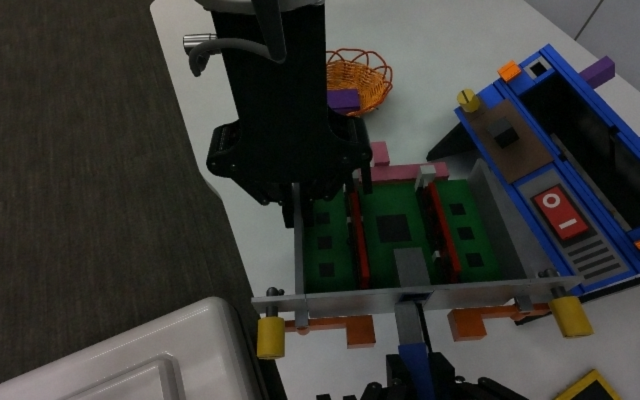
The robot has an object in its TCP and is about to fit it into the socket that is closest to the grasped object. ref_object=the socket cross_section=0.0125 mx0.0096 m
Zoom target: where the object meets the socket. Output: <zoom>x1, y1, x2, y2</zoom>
<zoom>340, 270, 470, 400</zoom>
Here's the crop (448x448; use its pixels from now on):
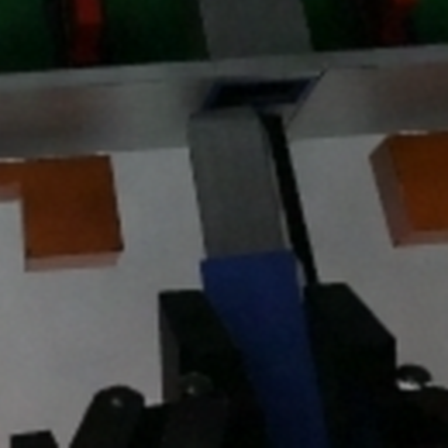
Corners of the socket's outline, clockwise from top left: x=225, y=86, x=306, y=81, x=292, y=102, x=215, y=106
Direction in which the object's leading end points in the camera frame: [-0.04, -0.82, 0.58]
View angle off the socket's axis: 72.6°

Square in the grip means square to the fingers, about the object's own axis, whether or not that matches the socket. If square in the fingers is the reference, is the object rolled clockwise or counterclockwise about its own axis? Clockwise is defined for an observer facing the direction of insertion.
Counterclockwise

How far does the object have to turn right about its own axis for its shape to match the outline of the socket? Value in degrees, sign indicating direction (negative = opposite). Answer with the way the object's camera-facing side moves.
19.9

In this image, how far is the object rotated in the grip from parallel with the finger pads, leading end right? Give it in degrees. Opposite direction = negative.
0.0
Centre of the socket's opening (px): x=259, y=94
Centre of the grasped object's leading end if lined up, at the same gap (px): x=262, y=109
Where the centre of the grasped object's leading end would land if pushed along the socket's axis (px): x=221, y=99

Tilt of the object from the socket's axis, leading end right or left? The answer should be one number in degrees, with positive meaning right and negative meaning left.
0.6
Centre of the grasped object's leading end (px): x=224, y=114
